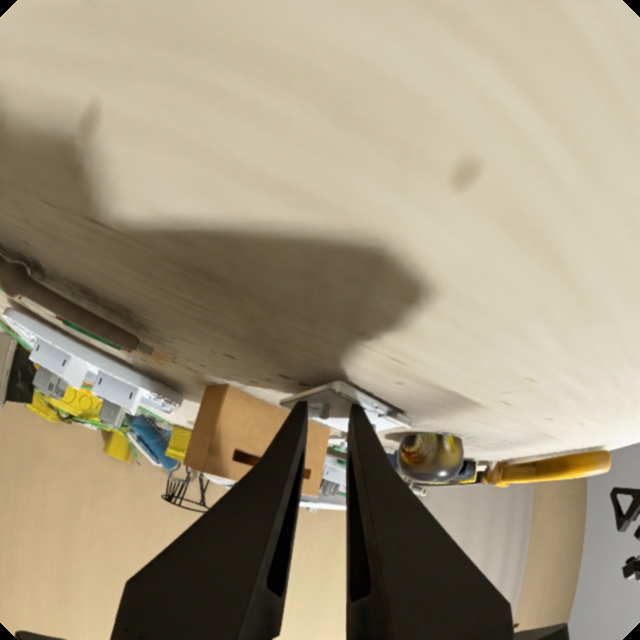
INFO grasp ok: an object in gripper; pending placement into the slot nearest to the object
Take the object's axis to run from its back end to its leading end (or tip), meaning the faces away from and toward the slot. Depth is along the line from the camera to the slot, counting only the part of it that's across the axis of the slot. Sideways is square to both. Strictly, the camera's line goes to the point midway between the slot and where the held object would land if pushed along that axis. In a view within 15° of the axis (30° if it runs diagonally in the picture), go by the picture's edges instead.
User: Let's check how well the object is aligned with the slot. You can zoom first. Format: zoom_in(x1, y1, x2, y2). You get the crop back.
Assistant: zoom_in(180, 290, 410, 520)
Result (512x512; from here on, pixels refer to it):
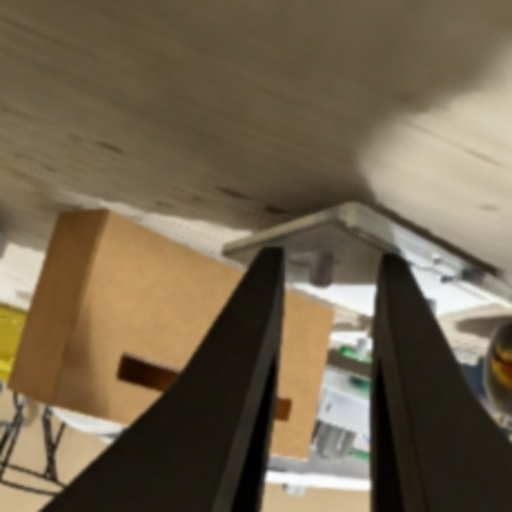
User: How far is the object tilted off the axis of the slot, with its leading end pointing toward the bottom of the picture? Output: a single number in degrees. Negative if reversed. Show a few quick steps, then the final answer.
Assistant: Leading end at (315, 290)
20 mm back along its center line: (411, 268)
If it were straight, that would be at (415, 288)
The difference has a component of 20.2 px toward the top of the picture
At about 6.43 px/mm, that's 20.2 / 6.43 = 3.1 mm
Its back end leans asin(3.1 / 20) = 9° that way, so its leading end points toward the bottom of the picture
So: +9
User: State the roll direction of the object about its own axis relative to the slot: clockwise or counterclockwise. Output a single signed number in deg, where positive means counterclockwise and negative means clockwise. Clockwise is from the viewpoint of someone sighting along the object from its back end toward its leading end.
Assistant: 0
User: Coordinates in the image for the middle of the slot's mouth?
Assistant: (213, 392)
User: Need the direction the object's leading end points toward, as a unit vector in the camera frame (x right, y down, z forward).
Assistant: [-0.73, 0.37, 0.58]
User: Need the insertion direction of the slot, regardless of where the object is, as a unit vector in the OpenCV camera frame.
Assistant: [-0.75, 0.22, 0.62]
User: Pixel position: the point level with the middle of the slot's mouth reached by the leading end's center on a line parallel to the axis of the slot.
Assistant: (204, 289)
